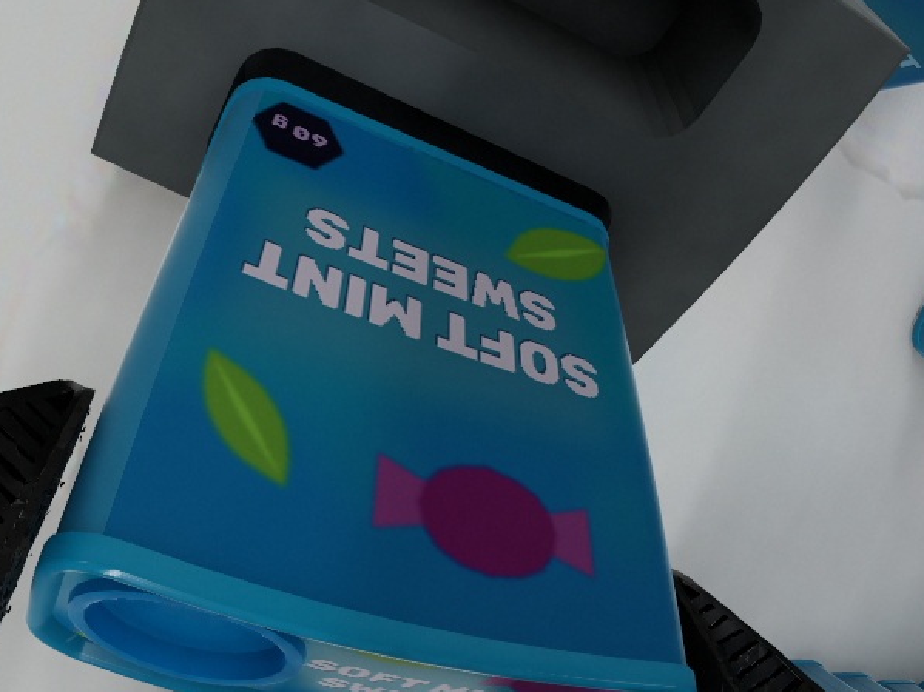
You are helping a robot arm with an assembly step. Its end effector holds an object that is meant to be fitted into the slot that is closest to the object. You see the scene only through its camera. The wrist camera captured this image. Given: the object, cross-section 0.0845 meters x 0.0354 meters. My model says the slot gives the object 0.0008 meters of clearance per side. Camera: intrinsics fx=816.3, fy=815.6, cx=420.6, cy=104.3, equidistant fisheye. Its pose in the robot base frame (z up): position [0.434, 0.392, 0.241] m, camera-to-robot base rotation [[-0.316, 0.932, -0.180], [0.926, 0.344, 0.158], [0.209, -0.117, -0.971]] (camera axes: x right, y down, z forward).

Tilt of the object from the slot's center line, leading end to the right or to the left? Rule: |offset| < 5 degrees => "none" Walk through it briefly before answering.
Leading end at (405, 214)
50 mm back along its center line: (390, 404)
If it were straight, that would be at (387, 406)
The difference has a component of 2.8 px to the right
At about 6.28 px/mm, that's 2.8 / 6.28 = 0.4 mm
Its back end leans asin(0.4 / 50) = 0° that way
So: none
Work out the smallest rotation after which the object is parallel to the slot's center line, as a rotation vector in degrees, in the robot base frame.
[0, 1, 0]
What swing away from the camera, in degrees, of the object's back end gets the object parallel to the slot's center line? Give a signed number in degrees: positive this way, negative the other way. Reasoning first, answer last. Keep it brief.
Leading end at (405, 214)
50 mm back along its center line: (390, 404)
If it were straight, that would be at (387, 406)
The difference has a component of 1.7 px nearer to the camera
At about 3.77 px/mm, that's 1.7 / 3.77 = 0.5 mm
Its back end leans asin(0.5 / 50) = 1° that way, so its leading end points further from the camera
So: 1
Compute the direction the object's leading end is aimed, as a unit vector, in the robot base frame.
[-0.64, -0.01, -0.77]
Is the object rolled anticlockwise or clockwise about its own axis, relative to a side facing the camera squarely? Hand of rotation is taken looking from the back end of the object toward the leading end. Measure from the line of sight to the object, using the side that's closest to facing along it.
Clockwise
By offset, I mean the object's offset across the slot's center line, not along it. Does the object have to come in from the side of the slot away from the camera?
Yes
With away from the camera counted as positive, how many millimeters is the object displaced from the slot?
1.9 mm
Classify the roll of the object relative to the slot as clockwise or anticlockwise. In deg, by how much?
1 degree anticlockwise
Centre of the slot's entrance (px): (411, 190)
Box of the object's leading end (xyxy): [189, 63, 623, 332]
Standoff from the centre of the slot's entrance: 5.9 mm
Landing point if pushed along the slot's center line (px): (407, 197)
